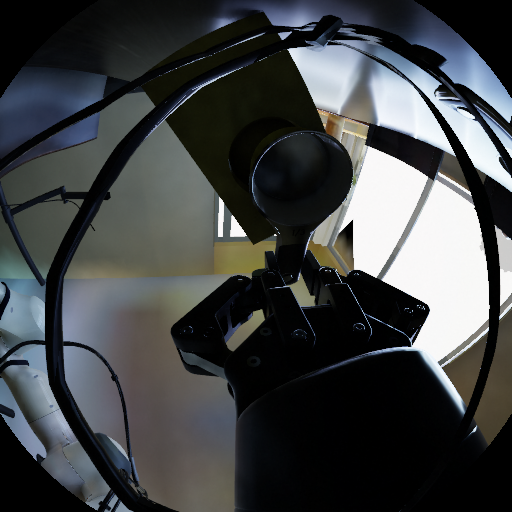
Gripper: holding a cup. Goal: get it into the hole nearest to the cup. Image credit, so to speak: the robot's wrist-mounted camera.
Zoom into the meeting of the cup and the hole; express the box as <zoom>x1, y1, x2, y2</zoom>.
<zoom>200, 80, 380, 260</zoom>
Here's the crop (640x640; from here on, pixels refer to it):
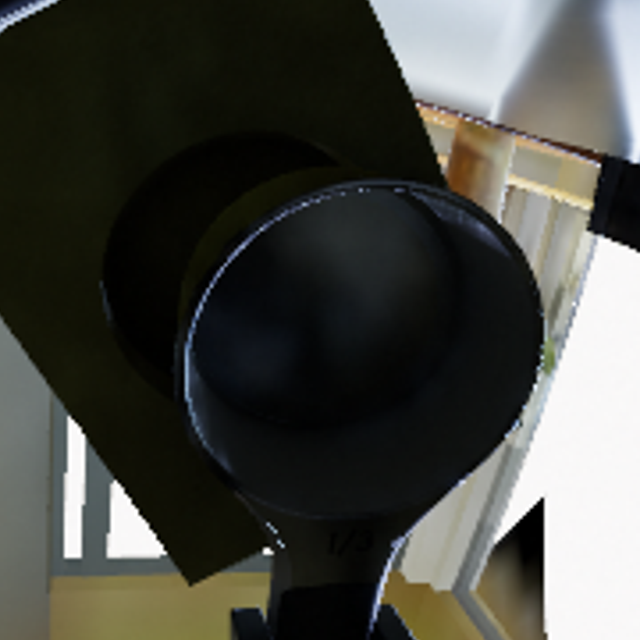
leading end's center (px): [326, 307]
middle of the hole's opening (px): [259, 282]
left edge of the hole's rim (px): [102, 288]
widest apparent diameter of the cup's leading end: 287 px
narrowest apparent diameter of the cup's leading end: 258 px
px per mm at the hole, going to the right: 4.8
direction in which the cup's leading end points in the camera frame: [-0.13, -0.72, 0.69]
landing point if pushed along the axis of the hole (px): [310, 291]
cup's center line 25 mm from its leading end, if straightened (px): [368, 349]

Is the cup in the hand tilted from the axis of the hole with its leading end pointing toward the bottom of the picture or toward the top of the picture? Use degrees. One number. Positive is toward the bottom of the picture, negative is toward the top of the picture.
-5

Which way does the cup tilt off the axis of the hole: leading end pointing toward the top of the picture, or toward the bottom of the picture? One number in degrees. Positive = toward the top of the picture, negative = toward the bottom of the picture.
5

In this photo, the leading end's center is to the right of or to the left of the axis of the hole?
right

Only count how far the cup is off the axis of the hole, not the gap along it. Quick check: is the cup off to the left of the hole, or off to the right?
It's off to the right.
